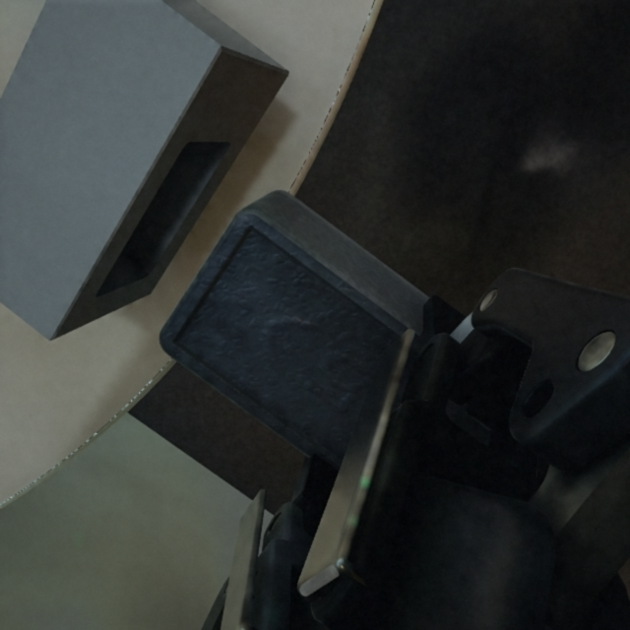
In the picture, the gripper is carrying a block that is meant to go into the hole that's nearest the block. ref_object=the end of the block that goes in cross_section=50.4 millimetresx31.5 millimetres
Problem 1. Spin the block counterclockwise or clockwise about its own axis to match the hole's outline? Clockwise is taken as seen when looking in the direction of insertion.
clockwise
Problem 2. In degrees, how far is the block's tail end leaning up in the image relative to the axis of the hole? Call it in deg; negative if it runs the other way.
1
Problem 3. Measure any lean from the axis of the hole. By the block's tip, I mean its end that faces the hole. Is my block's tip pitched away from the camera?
No.
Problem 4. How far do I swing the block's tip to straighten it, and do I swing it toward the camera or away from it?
4°, away from the camera
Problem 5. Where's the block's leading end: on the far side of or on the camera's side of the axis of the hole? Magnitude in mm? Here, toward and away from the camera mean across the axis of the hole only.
camera's side, 6.9 mm
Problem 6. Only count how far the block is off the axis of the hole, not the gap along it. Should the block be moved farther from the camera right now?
Yes
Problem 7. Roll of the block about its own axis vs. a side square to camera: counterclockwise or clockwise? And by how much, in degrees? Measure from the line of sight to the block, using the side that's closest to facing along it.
counterclockwise, 24 degrees
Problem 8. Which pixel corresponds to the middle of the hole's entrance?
x=165, y=217
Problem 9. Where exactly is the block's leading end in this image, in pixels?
x=214, y=260
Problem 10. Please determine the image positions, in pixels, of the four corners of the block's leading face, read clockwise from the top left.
x=240, y=204, x=273, y=185, x=195, y=304, x=152, y=339
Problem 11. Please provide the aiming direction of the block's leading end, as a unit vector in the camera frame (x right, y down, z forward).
[-0.80, -0.60, -0.03]
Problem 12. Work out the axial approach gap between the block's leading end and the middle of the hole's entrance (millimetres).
20.8 mm
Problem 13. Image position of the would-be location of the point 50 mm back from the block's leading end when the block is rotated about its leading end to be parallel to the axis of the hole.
x=354, y=368
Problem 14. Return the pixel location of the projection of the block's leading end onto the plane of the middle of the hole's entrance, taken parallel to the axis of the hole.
x=157, y=216
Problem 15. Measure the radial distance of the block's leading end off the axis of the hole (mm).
7.0 mm
